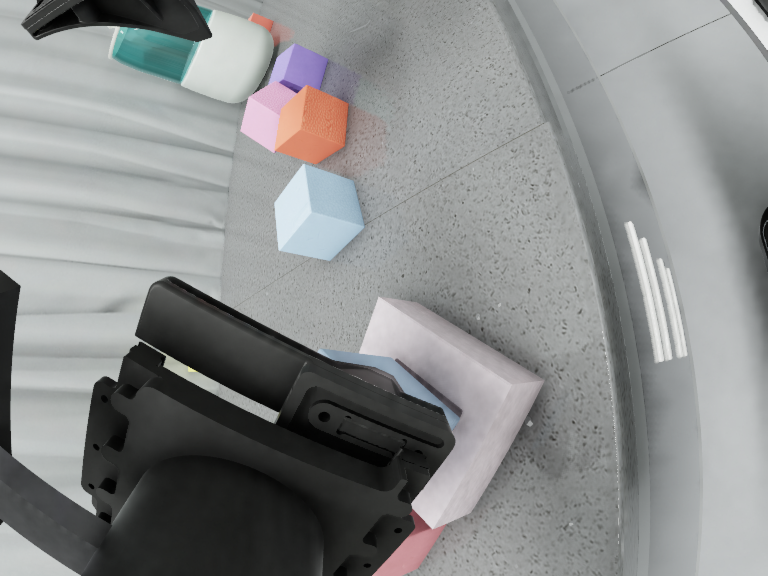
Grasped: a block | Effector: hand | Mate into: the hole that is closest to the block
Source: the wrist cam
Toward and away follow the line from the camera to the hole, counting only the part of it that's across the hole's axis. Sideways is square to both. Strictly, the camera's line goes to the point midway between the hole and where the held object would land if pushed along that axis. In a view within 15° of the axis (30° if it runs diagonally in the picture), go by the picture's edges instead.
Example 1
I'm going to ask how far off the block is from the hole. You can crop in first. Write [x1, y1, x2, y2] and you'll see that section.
[300, 280, 530, 510]
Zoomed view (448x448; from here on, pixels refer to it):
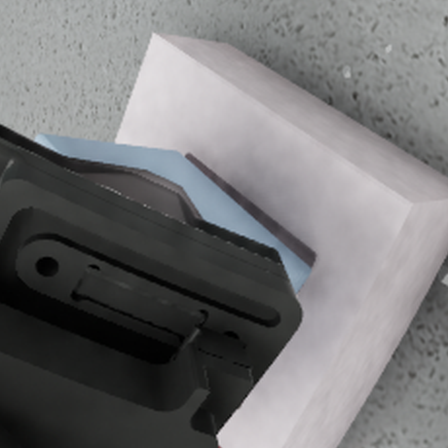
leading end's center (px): (192, 282)
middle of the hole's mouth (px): (212, 279)
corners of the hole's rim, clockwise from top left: (187, 150), (318, 254), (238, 411), (129, 297)
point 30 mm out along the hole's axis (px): (132, 290)
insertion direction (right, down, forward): [0.75, 0.13, 0.64]
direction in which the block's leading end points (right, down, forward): [0.63, 0.21, 0.75]
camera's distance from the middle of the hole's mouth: 23.0 cm
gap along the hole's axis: 7.9 mm
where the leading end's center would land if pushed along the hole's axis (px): (212, 279)
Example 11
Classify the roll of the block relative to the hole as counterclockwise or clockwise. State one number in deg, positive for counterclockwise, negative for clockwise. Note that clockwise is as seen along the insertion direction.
-5
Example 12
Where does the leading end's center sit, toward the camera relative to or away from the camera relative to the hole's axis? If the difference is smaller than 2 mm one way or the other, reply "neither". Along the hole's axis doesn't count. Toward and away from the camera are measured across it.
neither
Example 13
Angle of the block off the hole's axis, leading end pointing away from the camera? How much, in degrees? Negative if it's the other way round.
11
